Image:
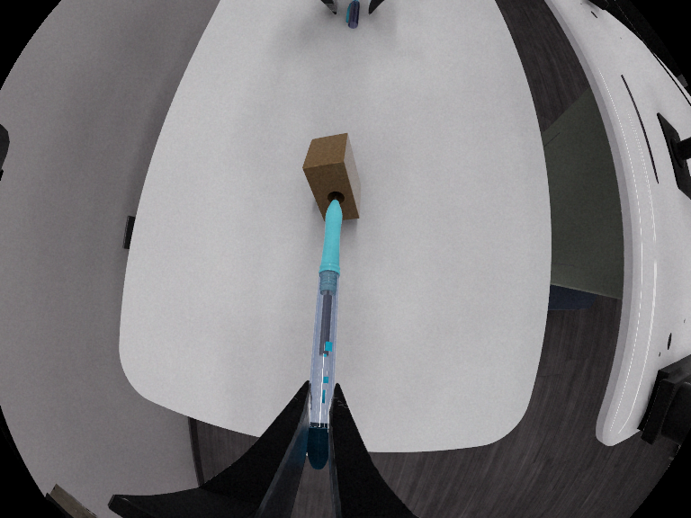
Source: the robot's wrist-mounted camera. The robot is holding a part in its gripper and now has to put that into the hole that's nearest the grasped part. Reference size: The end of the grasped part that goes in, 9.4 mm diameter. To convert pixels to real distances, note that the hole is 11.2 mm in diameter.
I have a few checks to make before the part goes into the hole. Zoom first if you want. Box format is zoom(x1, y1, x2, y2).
zoom(300, 120, 410, 230)
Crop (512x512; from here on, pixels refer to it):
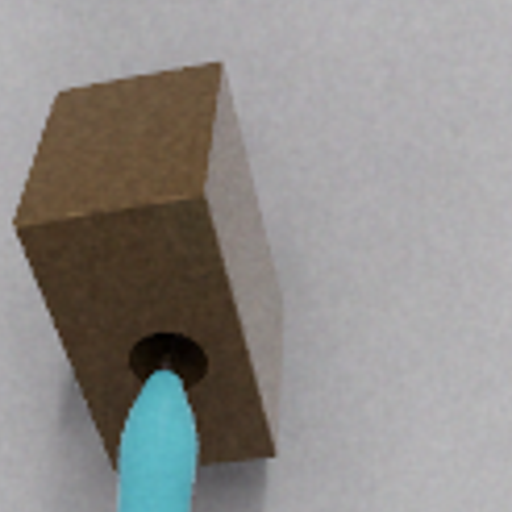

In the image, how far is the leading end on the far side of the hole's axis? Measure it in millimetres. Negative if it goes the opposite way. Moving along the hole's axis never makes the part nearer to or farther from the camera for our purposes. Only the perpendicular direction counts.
-9.7

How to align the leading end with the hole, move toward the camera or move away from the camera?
away

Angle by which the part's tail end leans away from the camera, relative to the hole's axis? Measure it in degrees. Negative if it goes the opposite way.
1

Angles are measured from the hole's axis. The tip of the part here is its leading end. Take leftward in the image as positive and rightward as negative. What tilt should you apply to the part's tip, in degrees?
-2°

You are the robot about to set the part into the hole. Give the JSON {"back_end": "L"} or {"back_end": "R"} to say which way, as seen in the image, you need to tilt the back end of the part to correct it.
{"back_end": "L"}
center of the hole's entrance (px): (168, 362)
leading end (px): (166, 355)
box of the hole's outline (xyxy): [129, 332, 207, 391]
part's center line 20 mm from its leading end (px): (156, 468)
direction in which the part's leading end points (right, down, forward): [0.03, -0.83, 0.55]
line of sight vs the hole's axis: 42 deg
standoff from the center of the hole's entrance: 9.5 mm
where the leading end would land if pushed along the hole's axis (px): (173, 310)
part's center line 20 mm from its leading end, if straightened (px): (150, 465)
